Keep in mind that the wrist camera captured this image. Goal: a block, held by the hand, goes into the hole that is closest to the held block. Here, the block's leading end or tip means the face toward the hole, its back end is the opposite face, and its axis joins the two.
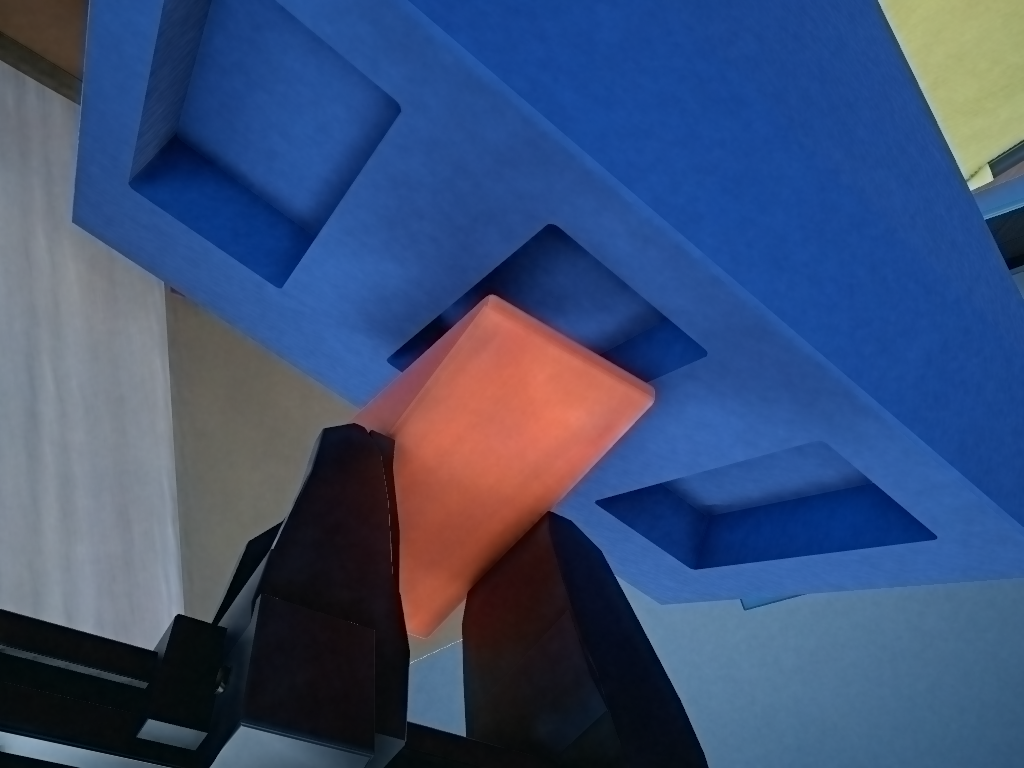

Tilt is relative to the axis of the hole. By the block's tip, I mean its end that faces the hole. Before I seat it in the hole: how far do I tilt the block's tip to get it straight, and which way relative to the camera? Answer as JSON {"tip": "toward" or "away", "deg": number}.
{"tip": "toward", "deg": 5}

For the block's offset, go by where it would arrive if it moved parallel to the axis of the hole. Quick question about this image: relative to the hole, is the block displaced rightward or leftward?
It's displaced leftward.

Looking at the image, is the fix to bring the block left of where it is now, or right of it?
The fix is to bring it right.

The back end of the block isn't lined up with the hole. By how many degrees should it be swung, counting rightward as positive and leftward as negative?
-13°

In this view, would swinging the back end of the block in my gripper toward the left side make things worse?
No

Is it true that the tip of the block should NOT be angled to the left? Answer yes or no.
yes
